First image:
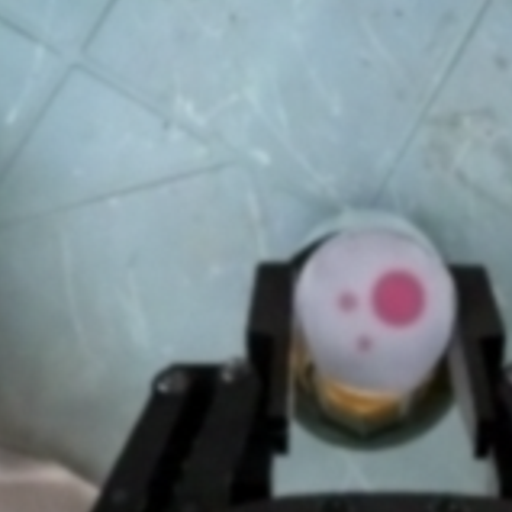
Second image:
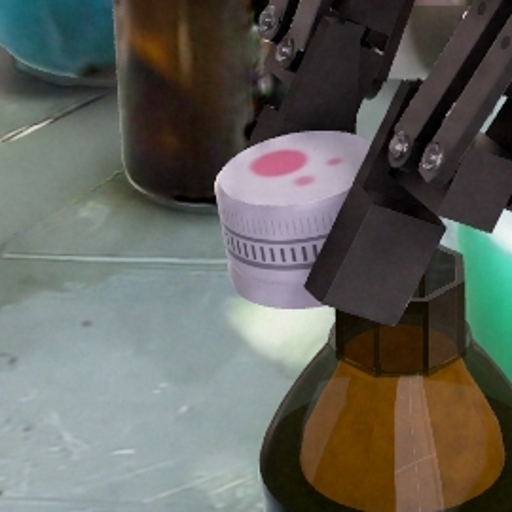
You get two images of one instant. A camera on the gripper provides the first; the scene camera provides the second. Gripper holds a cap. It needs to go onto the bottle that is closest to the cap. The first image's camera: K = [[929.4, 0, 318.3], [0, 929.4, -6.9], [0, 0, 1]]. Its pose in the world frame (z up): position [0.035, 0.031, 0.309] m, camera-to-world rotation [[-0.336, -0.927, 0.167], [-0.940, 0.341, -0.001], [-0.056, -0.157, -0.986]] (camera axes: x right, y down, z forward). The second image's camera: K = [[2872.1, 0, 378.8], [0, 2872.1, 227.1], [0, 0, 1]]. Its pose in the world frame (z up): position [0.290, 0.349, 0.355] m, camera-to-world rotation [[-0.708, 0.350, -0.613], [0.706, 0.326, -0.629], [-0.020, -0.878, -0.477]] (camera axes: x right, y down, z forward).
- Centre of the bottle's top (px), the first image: [364, 379]
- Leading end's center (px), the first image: [370, 304]
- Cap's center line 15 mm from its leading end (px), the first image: [375, 309]
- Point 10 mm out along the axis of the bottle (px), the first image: [364, 392]
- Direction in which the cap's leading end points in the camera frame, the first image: [-0.01, 0.27, 0.96]
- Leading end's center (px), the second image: [317, 265]
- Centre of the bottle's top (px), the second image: [399, 268]
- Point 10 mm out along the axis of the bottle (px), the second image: [398, 216]
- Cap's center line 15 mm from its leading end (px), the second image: [302, 186]
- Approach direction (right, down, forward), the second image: [0.02, 0.88, 0.48]
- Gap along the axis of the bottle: 0.38 cm
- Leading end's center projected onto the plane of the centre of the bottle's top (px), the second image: [317, 285]
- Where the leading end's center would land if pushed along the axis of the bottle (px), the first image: [370, 301]

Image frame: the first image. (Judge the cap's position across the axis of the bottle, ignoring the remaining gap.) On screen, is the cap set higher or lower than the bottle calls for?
higher

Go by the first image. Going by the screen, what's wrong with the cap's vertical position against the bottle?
It's high

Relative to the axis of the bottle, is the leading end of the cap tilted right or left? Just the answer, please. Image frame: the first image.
Left

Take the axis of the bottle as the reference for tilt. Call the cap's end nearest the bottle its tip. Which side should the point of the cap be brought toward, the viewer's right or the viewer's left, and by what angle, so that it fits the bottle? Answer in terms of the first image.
The viewer's right, 4°

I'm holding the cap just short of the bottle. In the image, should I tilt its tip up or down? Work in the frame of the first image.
Up
